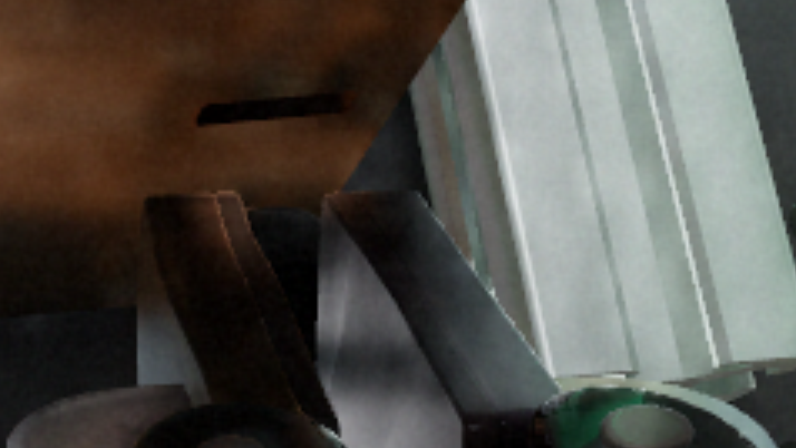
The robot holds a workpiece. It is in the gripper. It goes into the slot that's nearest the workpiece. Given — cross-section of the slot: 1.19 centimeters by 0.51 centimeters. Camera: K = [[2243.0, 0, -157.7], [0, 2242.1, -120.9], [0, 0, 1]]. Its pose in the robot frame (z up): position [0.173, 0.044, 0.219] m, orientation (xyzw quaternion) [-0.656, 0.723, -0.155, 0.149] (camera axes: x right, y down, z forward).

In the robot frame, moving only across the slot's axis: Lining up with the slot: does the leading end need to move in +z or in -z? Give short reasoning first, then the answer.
Move right ≈ 1.7 mm, along [0.00, -0.98, 0.21]
Move away from the camera ≈ -1.5 mm, along [0.00, -0.21, -0.98]
z: 1.7 × 0.21 + -1.5 × -0.98 = 1.8 mm
Final answer: +z
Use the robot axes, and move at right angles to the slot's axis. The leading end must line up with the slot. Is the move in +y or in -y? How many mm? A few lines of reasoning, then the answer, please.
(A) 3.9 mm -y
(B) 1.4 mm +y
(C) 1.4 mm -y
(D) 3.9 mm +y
Move right ≈ 1.7 mm, along [0.00, -0.98, 0.21]
Move away from the camera ≈ -1.5 mm, along [0.00, -0.21, -0.98]
y: 1.7 × -0.98 + -1.5 × -0.21 = -1.4 mm
Final answer: C
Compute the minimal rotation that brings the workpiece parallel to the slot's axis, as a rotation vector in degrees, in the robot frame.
[0, 16, 5]
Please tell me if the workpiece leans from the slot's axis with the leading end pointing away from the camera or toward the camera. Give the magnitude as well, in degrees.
toward, 15 degrees
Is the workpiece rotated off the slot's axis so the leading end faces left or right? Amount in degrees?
right, 9 degrees
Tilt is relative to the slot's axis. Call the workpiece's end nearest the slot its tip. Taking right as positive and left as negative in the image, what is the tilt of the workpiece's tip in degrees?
9°
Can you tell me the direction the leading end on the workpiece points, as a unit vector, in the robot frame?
[0.96, -0.09, 0.28]
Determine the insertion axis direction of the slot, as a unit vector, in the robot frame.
[1.00, 0.00, 0.00]
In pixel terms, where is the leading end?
[270, 205]
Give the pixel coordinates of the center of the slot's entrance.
[275, 108]
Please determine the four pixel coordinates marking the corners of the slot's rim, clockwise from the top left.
[202, 104], [359, 90], [346, 112], [193, 126]
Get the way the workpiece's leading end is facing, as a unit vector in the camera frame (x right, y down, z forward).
[0.00, -0.99, 0.15]
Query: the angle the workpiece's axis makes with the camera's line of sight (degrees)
90 degrees
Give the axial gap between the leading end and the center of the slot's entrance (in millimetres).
7.0 mm
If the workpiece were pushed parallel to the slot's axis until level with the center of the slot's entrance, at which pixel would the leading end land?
[254, 118]
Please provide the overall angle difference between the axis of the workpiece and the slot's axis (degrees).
17 degrees
